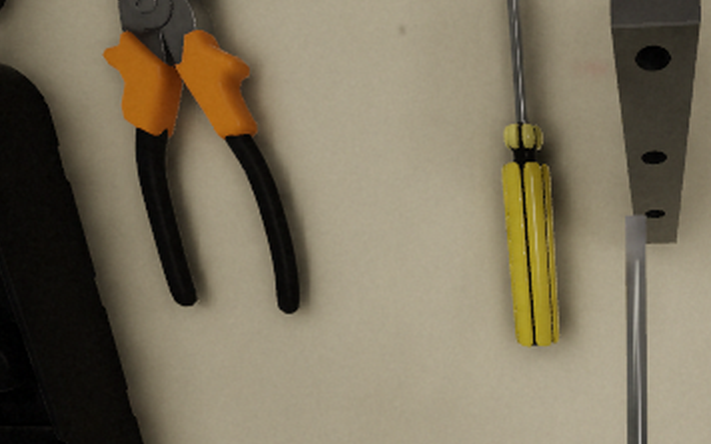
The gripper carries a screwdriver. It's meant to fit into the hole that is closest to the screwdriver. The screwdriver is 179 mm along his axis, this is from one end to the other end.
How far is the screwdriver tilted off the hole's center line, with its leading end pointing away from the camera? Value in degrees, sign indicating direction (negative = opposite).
-1.3
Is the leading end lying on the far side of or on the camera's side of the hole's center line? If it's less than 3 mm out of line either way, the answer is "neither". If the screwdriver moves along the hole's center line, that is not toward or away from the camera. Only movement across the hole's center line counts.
Camera's side
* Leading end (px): [635, 216]
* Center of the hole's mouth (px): [654, 157]
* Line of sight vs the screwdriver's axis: 68.9°
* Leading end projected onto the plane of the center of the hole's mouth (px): [634, 147]
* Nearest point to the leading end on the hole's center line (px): [655, 223]
